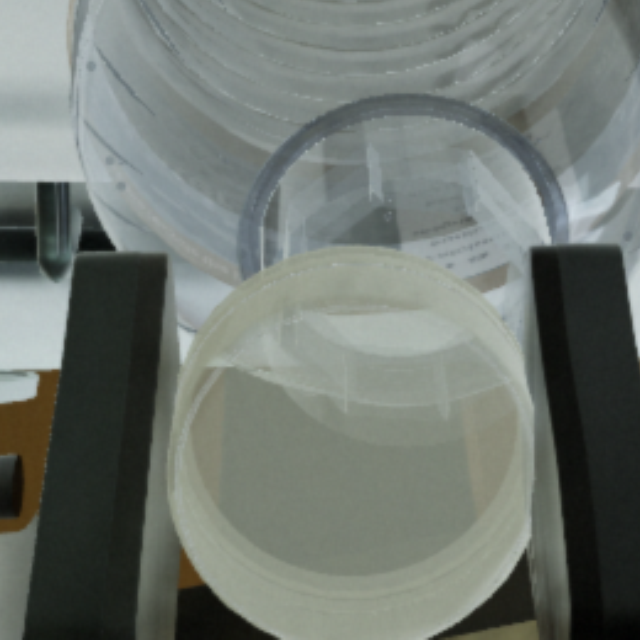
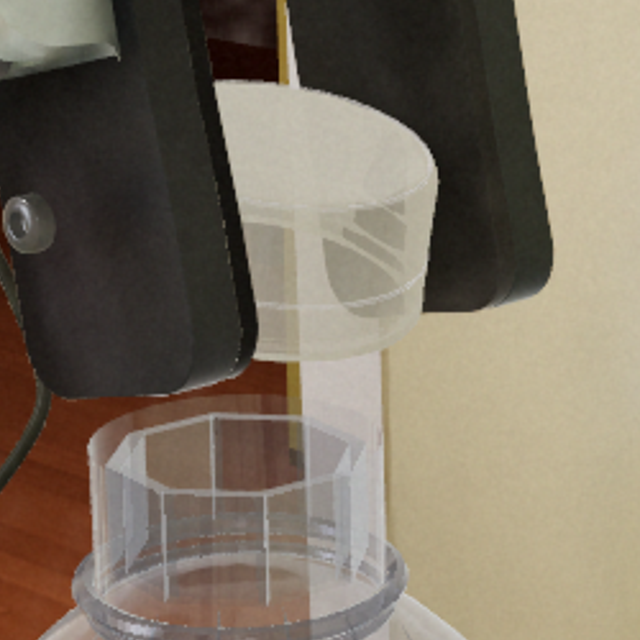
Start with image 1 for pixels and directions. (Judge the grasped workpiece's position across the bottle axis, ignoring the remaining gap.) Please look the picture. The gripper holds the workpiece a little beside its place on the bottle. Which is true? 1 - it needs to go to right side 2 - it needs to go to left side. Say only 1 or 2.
1
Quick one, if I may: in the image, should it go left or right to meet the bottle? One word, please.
right
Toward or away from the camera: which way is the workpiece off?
Away from the camera
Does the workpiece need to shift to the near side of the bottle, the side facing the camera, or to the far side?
near
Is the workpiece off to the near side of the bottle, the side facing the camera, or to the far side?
far
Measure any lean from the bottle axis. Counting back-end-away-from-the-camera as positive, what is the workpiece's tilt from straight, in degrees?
-13 degrees
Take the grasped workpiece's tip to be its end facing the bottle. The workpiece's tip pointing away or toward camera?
away
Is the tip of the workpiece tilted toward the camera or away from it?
away
